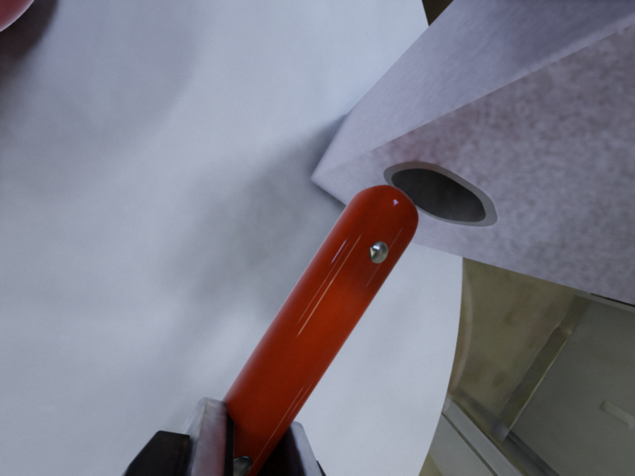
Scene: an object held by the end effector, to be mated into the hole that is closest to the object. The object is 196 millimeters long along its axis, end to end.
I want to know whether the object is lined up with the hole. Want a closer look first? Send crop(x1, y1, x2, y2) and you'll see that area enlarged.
crop(220, 120, 530, 430)
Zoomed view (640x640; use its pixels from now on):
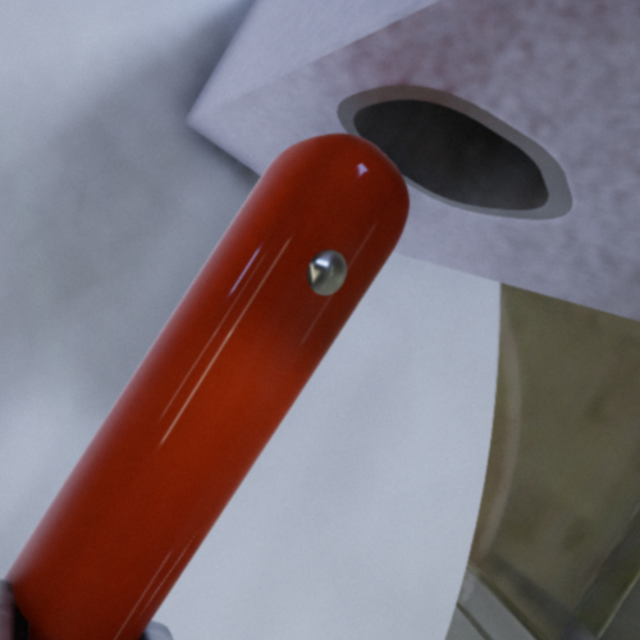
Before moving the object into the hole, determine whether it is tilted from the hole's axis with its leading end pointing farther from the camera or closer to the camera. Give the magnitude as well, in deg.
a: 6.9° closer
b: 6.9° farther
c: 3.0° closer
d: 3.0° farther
b
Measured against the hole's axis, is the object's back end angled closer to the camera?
yes
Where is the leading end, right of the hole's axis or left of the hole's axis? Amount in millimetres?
8 mm left
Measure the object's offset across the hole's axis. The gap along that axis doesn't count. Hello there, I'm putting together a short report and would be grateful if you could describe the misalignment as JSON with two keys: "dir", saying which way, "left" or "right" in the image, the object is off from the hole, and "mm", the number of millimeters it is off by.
{"dir": "left", "mm": 8}
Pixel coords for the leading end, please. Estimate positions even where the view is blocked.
(366, 151)
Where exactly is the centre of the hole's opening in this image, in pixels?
(442, 160)
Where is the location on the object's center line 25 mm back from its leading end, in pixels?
(254, 320)
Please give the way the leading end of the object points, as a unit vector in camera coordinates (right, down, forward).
[0.57, -0.82, 0.08]
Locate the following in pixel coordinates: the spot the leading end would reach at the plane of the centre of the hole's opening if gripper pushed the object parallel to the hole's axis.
(380, 128)
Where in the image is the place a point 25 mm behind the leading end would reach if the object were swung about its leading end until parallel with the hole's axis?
(263, 323)
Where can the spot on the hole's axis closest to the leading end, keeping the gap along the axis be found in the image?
(428, 183)
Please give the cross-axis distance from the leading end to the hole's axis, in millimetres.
8
